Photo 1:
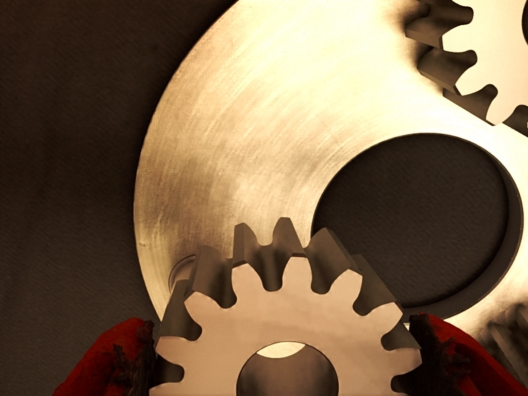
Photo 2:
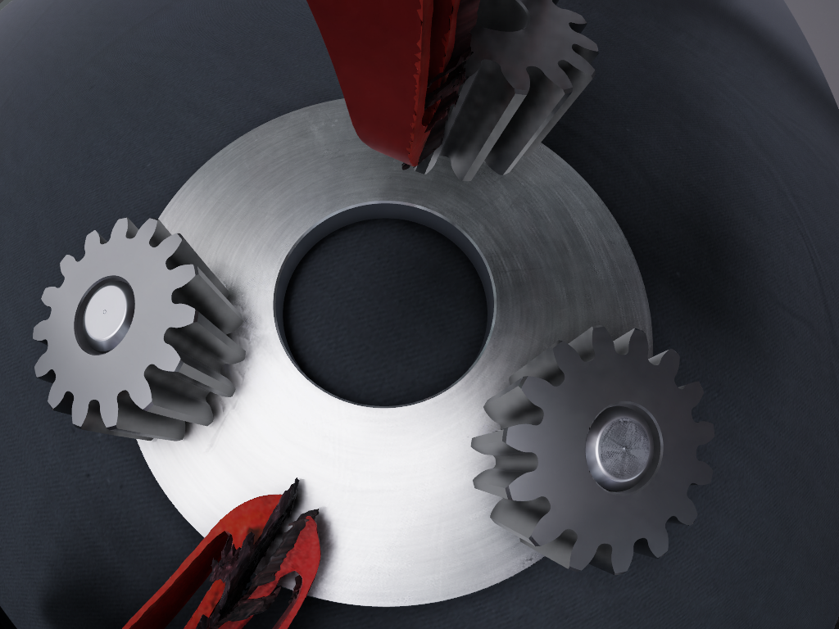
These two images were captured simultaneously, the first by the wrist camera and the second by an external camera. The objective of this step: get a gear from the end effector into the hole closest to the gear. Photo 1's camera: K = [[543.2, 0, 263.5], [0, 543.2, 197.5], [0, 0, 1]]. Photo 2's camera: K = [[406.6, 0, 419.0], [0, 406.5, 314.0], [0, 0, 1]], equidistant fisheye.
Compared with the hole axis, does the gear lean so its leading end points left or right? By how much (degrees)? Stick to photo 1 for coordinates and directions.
6° left
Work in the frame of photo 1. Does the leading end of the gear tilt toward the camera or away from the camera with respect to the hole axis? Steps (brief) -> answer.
Leading end at (276, 321)
20 mm back along its center line: (284, 371)
If it were straight, that would be at (278, 391)
The difference has a component of 16.6 px toward the camera
At about 5.12 px/mm, that's 16.6 / 5.12 = 3.2 mm
Its back end leans asin(3.2 / 20) = 9° that way, so its leading end points away from the camera
Final answer: away
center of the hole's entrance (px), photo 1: (416, 235)
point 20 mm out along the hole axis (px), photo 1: (440, 276)
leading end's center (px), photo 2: (446, 97)
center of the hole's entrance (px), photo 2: (384, 293)
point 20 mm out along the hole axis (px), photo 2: (383, 250)
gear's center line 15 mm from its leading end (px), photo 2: (467, 46)
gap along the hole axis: 28.9 mm
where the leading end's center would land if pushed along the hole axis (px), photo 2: (433, 181)
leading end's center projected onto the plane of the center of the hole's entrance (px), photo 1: (274, 255)
